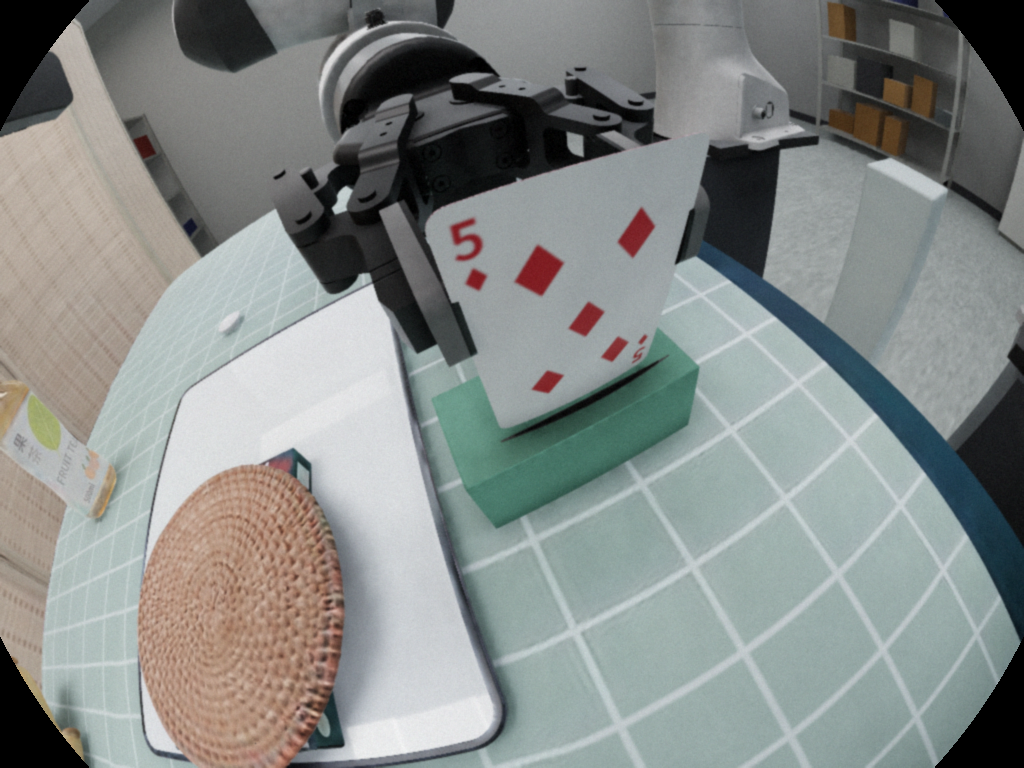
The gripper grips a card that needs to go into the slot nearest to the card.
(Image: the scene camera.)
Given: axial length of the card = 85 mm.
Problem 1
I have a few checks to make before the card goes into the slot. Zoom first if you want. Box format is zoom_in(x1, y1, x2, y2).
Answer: zoom_in(350, 0, 860, 510)
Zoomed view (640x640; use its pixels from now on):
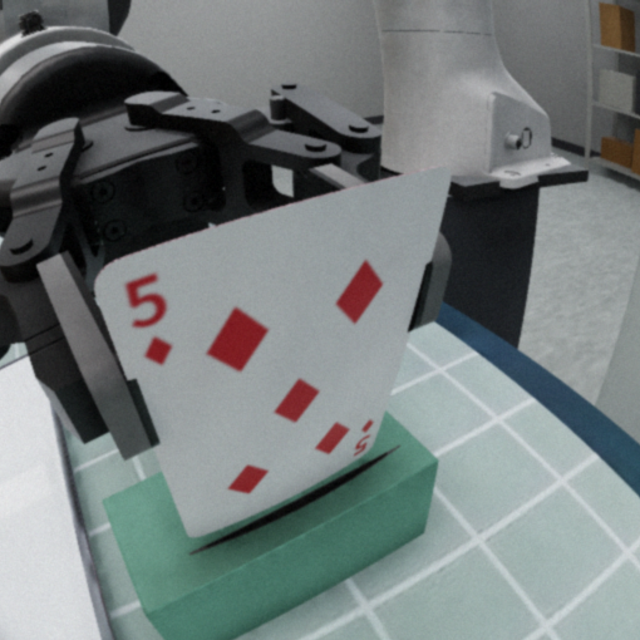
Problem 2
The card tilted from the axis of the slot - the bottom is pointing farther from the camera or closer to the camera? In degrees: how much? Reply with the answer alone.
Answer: Farther, 14°
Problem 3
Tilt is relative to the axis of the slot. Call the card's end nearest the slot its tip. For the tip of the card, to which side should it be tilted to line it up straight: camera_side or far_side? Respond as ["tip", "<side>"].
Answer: ["tip", "camera_side"]
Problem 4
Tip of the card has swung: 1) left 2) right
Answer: 1
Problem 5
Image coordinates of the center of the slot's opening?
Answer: [304, 500]
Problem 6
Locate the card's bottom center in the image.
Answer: [286, 495]
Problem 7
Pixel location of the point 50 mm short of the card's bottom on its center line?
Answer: [297, 373]
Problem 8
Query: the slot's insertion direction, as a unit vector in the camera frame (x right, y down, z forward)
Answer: [0.23, 0.64, 0.74]
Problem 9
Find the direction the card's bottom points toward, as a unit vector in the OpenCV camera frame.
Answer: [0.11, 0.45, 0.89]
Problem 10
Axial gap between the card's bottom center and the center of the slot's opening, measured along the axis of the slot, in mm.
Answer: 2 mm
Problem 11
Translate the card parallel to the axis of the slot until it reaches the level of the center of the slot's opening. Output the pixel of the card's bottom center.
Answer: [287, 500]
